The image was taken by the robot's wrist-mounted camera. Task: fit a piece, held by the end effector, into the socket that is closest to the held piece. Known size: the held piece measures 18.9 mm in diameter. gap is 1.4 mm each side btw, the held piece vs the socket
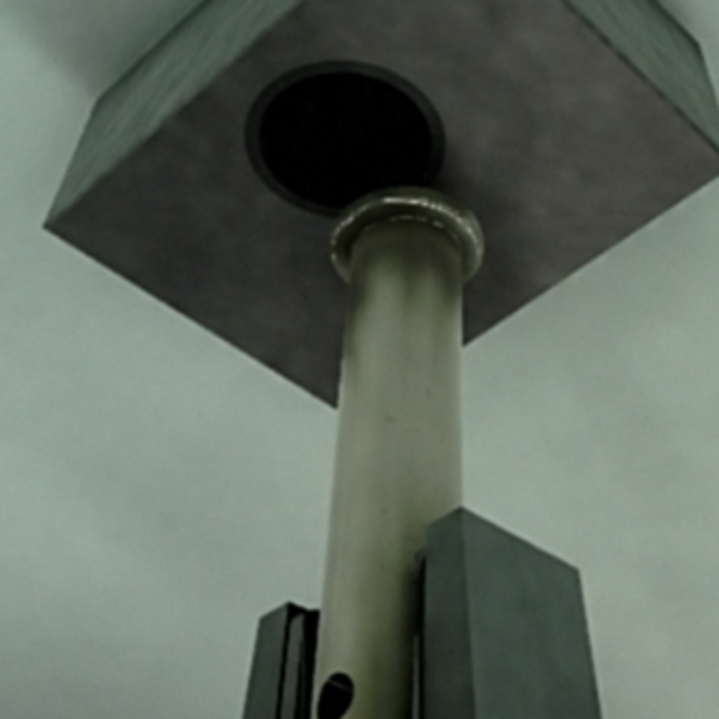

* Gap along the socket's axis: 8.3 mm
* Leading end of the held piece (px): (407,238)
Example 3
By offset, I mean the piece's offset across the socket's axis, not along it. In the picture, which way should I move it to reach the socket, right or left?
left
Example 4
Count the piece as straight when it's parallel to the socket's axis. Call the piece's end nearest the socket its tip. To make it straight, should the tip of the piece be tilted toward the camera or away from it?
The tip should be tilted 3° away from the camera.
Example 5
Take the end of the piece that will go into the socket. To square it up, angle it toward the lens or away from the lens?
Away from the lens
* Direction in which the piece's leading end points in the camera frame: [-0.05, -0.65, 0.76]
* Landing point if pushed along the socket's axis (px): (409,196)
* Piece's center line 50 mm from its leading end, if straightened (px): (389,610)
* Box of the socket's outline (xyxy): [258, 72, 431, 208]
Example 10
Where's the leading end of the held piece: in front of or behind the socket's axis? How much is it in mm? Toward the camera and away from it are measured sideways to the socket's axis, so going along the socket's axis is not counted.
Behind, 7.8 mm
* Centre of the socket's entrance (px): (345,143)
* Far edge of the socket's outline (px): (341,208)
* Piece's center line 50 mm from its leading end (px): (392,626)
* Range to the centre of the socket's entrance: 14.7 cm
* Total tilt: 3°
